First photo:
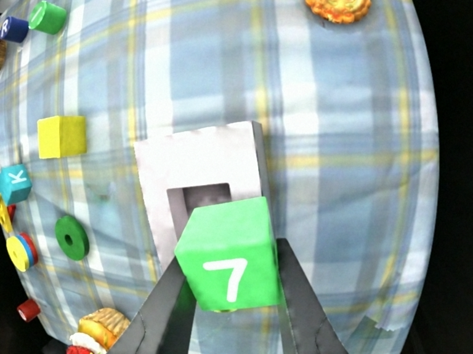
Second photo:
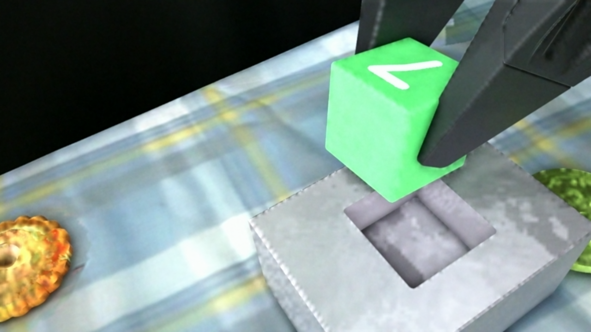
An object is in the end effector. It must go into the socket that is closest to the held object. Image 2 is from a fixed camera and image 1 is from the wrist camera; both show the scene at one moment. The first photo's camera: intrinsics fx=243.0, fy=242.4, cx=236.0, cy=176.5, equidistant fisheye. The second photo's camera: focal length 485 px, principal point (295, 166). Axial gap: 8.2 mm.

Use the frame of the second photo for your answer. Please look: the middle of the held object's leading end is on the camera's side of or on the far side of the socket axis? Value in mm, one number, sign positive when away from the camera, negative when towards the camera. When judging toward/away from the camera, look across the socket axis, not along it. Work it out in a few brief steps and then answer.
The second photo: leading end at (392, 157), socket at (417, 220)
The first photo: leading end at (237, 232), socket at (201, 218)
Let g be the gap along the axis, d the offset away from the second photo's camera, and s the offset to the right in the second photo
s ≈ -9.8 mm
In the second photo it looks 17.3 mm out along the axis: 0.57 g + 0.82 d + 0.05 s = 17.3
In the first photo it looks 15.1 mm across the axis (right is positive): 1.0 d + 0.08 s = 15.1
Solving: g = 8.4 mm, d = 15.9 mm
Final answer: 15.9
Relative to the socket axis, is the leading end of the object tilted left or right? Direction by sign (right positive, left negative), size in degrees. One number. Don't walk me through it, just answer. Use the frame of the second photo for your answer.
-3
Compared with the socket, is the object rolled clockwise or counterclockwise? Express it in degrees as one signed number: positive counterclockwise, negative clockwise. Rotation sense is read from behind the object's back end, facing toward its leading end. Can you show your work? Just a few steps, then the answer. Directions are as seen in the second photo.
Across its leading end, its midline runs from (360, 133) to (429, 184)
Matched to the socket, that would run from (362, 132) to (427, 185)
So it's rolled about 3° counterclockwise
Final answer: 3
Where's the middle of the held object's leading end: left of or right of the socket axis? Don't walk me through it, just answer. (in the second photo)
Left
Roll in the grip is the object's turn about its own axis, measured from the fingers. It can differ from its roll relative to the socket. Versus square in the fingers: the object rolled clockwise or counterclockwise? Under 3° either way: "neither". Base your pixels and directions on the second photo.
Counterclockwise
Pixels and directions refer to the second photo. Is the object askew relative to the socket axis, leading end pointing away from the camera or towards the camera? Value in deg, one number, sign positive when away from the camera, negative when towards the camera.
-11
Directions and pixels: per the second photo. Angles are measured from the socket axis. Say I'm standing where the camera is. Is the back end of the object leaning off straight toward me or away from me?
Away
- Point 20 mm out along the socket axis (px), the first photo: (185, 234)
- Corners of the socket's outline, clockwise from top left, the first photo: (165, 188), (229, 182), (239, 247), (179, 248)
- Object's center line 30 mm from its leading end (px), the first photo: (230, 282)
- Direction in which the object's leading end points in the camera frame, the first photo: [0.07, -0.34, 0.94]
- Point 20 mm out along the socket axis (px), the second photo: (425, 177)
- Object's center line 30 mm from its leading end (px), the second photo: (409, 69)
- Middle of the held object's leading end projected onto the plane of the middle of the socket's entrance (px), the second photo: (391, 174)
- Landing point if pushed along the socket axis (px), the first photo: (240, 225)
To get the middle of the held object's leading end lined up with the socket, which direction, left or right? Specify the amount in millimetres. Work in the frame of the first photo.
Left, 18.5 mm
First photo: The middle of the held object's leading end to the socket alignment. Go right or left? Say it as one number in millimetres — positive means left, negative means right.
18.5
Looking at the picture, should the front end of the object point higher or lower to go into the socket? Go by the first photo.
lower
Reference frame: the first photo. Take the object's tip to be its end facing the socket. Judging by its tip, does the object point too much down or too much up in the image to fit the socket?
up
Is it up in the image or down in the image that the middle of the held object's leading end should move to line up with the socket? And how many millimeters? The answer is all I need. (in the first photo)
Up, 2.2 mm
